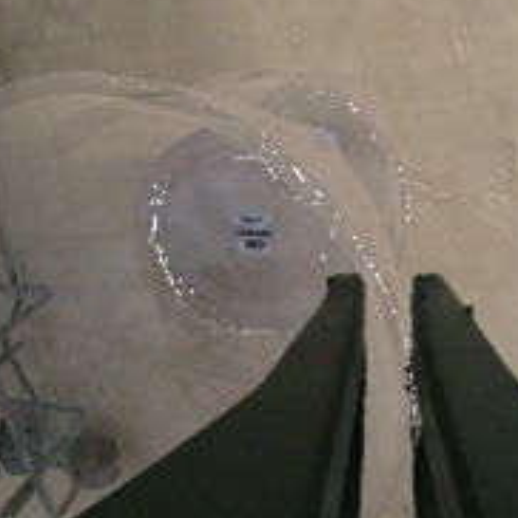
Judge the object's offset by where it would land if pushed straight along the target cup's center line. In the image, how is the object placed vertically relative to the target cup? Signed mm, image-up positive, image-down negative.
+2.2 mm
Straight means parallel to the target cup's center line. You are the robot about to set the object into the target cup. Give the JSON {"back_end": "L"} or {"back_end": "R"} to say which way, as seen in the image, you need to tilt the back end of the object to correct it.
{"back_end": "L"}
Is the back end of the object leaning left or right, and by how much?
Right, 3°
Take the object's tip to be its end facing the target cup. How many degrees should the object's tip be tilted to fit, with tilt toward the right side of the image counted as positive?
3°
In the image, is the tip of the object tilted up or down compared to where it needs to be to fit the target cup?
down
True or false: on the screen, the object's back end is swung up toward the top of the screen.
True
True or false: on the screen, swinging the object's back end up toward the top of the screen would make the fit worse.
True
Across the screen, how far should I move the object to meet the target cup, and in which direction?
2.6 mm to the left
